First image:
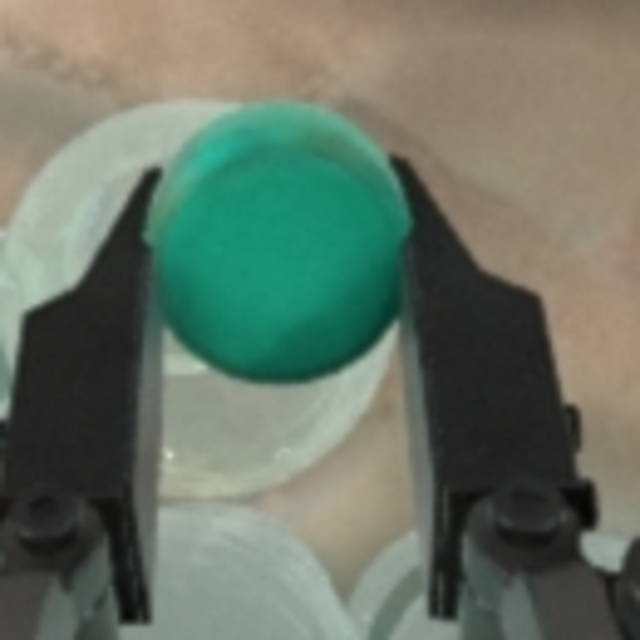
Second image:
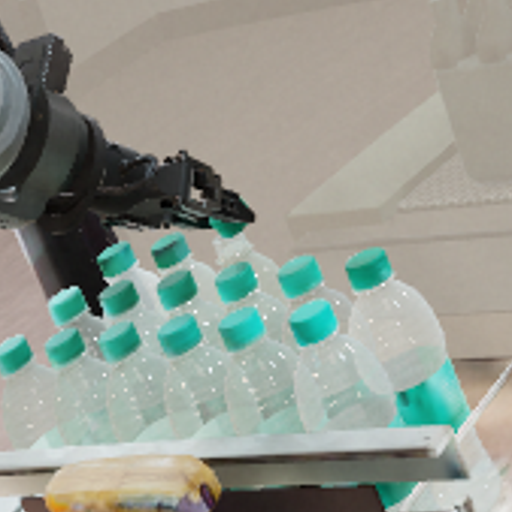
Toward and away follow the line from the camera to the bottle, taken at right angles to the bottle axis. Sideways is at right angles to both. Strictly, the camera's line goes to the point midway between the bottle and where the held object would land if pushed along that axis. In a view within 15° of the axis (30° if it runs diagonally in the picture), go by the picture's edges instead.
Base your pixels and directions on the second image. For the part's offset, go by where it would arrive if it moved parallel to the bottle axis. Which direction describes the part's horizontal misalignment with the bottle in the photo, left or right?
Right
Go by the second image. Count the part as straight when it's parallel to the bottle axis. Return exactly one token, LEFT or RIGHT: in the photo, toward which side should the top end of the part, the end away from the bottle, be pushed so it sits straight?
RIGHT
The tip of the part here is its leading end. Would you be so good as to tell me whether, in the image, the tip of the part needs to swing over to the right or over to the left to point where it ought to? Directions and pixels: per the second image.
It needs to swing 16° over to the left.
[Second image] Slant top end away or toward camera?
away
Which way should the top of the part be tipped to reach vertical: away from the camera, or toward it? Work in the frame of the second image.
away
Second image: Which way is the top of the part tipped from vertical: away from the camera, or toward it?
toward
